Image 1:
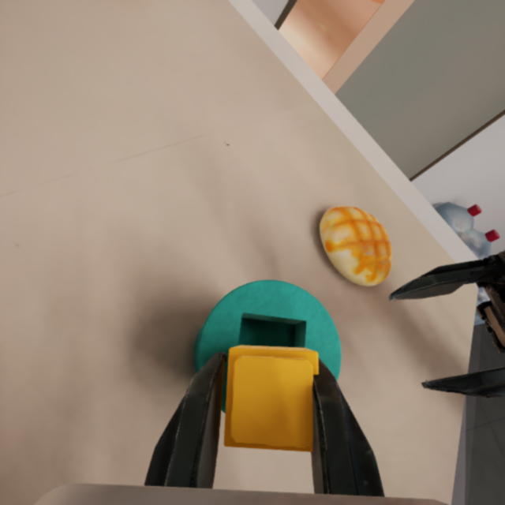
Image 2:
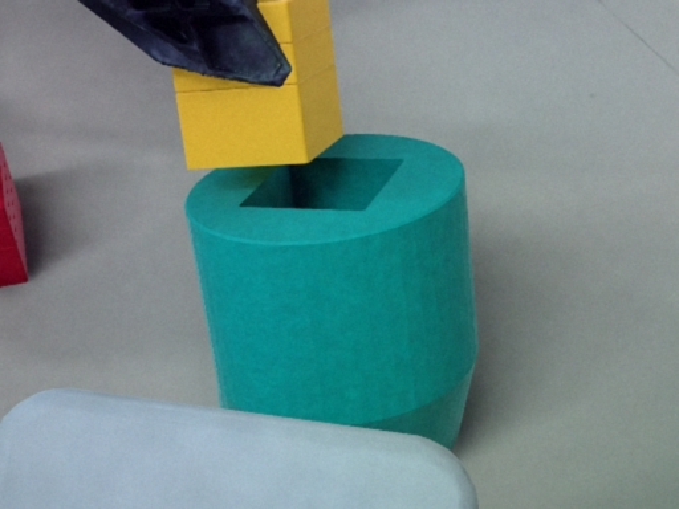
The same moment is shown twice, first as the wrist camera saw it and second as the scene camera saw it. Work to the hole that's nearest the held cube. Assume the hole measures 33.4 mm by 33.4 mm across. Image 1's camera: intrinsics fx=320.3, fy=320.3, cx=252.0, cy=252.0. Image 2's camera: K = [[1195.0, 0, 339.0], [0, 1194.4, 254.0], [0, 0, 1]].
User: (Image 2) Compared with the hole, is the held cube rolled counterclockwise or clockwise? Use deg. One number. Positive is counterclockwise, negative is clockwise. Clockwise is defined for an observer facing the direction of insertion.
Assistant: 4.6

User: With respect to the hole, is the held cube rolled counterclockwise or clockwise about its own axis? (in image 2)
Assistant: counterclockwise

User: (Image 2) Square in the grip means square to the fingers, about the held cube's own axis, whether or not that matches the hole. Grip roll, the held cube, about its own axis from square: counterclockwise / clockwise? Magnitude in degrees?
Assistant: clockwise, 0.7°

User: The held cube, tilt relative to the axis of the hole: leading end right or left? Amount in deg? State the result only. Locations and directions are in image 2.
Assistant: left, 0.6°

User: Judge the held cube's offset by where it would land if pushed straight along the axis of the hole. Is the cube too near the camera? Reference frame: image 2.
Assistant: No

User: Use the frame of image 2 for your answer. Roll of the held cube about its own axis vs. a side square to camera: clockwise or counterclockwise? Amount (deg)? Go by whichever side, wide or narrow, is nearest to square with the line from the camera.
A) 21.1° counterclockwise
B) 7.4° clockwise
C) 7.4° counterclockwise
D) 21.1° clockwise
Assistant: D

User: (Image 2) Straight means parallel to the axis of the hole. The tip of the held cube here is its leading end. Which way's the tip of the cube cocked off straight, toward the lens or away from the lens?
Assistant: Toward
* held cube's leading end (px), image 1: (271, 382)
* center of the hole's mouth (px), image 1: (271, 350)
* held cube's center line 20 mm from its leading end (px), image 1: (272, 389)
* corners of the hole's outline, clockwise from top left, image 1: (242, 312), (306, 320), (301, 390), (233, 382)
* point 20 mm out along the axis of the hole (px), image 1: (277, 350)
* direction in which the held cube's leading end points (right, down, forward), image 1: [0.06, 0.25, 0.97]
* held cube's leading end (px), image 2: (267, 151)
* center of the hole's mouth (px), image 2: (323, 182)
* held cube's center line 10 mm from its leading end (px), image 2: (262, 113)
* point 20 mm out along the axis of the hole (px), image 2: (313, 107)
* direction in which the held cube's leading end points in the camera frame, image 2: [0.12, 0.95, 0.28]
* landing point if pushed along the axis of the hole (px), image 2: (272, 181)
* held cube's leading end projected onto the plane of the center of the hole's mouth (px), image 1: (269, 380)

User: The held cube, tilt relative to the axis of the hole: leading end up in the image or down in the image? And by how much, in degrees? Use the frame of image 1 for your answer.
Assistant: up, 2.0°

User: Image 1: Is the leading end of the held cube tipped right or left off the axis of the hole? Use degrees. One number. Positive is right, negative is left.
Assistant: 8.2

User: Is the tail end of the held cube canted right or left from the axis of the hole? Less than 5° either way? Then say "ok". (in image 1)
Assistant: left
